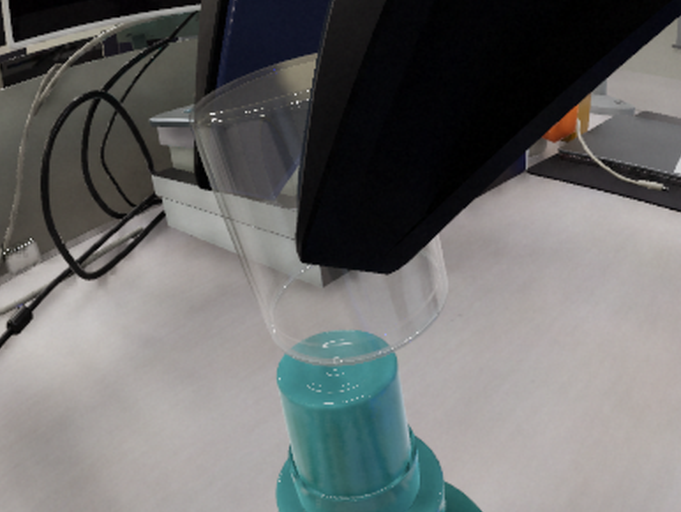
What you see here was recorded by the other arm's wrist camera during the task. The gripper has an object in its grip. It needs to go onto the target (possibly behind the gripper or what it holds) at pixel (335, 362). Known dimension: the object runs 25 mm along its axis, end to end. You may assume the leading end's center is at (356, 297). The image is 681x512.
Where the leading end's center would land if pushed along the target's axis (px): (362, 350)
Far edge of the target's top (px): (332, 327)
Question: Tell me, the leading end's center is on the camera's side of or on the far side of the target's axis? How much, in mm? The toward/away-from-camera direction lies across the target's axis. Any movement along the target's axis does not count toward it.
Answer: 1.6 mm to the far side
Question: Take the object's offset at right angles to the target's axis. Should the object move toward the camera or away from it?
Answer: toward
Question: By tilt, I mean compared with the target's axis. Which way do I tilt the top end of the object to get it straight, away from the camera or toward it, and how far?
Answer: Away from the camera, 6 degrees
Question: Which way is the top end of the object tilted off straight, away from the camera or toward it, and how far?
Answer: Toward the camera, 6 degrees
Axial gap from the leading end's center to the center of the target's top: 7.4 mm
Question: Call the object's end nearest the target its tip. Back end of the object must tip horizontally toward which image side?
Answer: Right
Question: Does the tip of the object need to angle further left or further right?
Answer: Further left
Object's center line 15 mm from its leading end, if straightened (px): (343, 166)
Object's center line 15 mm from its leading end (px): (319, 176)
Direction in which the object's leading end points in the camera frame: [0.16, 0.75, 0.65]
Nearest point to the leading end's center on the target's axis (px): (327, 309)
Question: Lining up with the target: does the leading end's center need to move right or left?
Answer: Left
